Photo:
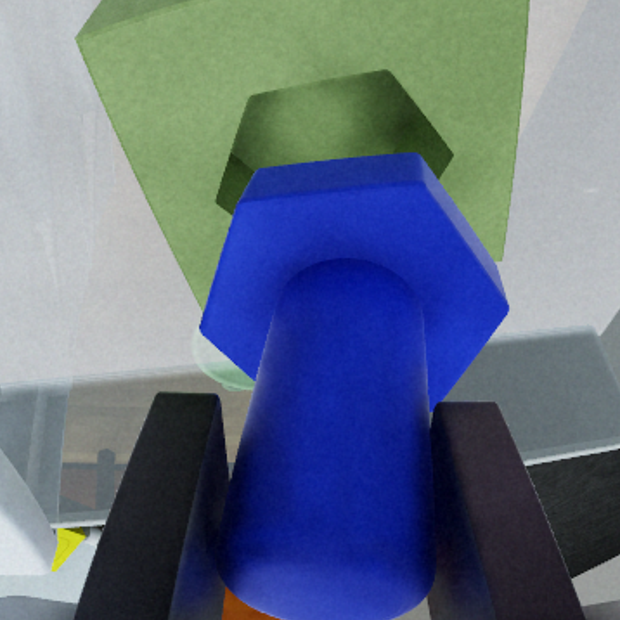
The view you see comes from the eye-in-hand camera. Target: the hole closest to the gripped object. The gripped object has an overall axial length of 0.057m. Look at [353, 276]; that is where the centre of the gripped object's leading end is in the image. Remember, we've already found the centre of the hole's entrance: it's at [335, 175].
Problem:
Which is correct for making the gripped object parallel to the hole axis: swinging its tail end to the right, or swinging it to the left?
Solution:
right
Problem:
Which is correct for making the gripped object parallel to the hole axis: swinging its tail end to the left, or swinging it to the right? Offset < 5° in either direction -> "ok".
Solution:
right
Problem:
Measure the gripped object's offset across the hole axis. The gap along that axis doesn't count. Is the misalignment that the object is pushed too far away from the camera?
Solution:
No
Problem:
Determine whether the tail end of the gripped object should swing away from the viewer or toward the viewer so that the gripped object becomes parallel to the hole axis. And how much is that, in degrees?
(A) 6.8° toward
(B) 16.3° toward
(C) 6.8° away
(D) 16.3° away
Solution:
D
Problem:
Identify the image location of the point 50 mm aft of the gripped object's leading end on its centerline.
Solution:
[326, 539]
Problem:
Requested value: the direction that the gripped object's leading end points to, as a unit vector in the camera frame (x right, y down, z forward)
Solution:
[0.05, -0.65, 0.76]
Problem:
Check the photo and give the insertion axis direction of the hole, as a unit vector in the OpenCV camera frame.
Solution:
[-0.18, -0.80, 0.57]
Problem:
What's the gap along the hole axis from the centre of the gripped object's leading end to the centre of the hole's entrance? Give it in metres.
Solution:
0.0329 m
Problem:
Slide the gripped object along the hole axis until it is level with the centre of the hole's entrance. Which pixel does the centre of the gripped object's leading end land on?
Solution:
[326, 166]
